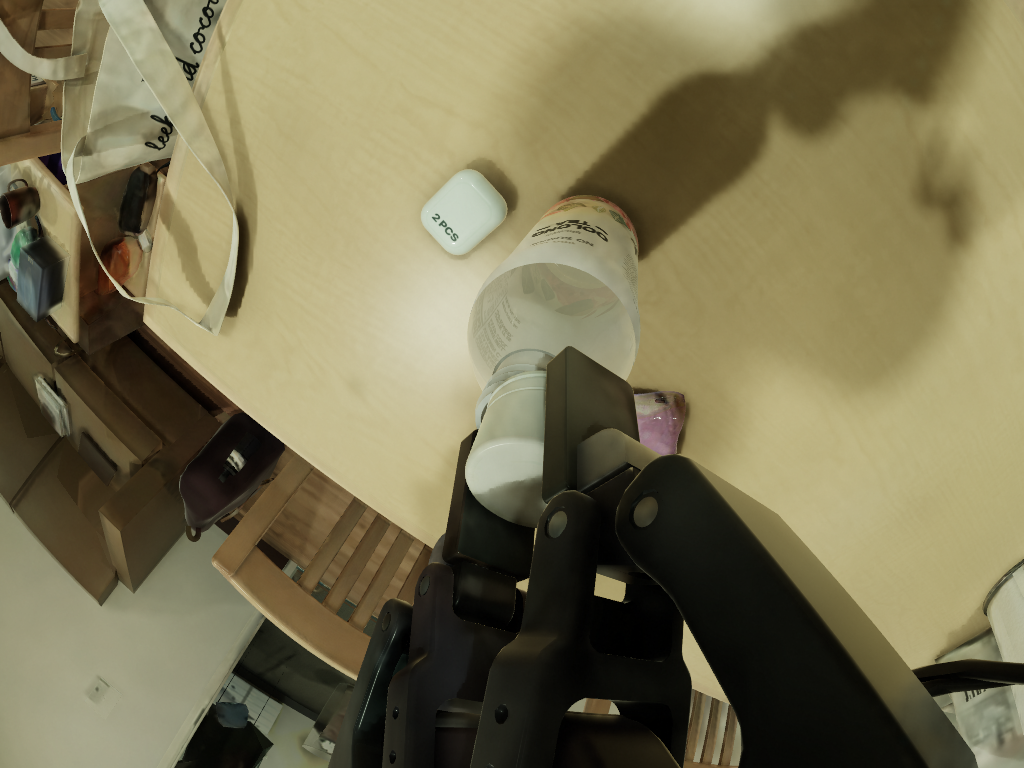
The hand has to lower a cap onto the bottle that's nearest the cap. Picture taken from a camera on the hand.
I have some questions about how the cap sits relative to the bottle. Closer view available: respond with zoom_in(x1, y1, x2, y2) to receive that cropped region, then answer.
zoom_in(450, 290, 730, 570)
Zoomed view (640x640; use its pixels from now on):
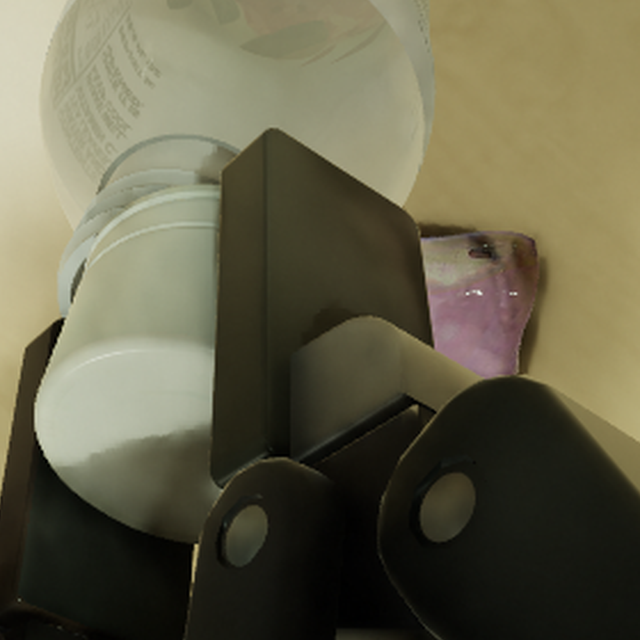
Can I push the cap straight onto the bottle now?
No. Tilt the cap's rear end 6 degrees to the near side, pivoting on its leading end. Shift the cap 7.0 mm left and 8.7 mm to the far side. Then push it straight on.
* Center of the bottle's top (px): (157, 312)
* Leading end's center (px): (225, 299)
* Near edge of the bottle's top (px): (183, 228)
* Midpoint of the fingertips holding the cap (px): (211, 281)
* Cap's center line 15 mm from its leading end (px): (199, 395)
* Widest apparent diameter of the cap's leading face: 286 px
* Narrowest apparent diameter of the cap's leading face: 210 px
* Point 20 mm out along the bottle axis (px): (115, 420)
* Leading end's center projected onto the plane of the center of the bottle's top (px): (232, 274)
